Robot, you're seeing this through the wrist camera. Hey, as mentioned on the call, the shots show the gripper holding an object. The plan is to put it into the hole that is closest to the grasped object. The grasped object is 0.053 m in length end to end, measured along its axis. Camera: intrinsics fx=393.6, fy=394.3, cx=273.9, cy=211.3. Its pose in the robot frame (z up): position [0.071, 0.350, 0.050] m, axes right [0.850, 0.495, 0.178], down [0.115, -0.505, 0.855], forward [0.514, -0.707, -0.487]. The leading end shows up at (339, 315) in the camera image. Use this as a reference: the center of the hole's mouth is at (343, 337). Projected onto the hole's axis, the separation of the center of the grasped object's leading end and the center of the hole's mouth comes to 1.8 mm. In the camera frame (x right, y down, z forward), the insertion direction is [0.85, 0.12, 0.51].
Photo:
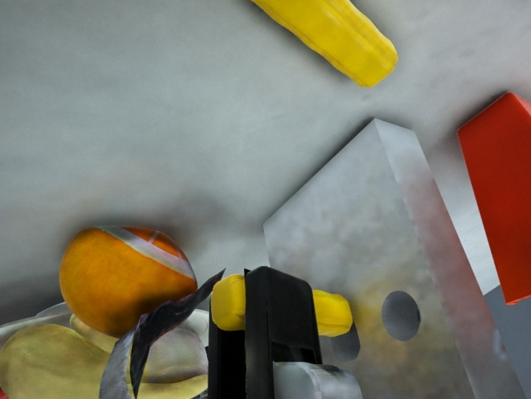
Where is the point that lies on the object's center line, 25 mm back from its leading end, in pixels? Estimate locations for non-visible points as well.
(292, 309)
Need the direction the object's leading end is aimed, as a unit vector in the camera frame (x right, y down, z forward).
[0.69, 0.26, 0.68]
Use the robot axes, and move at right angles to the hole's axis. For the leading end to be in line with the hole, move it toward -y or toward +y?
-y
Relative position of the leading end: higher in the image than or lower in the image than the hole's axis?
higher
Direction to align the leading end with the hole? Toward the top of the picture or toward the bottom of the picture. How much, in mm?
7 mm down
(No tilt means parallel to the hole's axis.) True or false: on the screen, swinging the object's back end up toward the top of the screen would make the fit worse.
True
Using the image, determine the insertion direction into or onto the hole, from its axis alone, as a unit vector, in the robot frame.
[1.00, 0.00, 0.00]
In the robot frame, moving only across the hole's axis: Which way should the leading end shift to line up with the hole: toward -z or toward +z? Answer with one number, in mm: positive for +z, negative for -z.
7
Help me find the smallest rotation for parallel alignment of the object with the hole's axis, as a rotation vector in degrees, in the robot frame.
[0, 1, 15]
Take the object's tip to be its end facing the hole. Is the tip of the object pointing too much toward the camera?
No
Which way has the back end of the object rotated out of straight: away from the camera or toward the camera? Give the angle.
Toward the camera, 14.7°
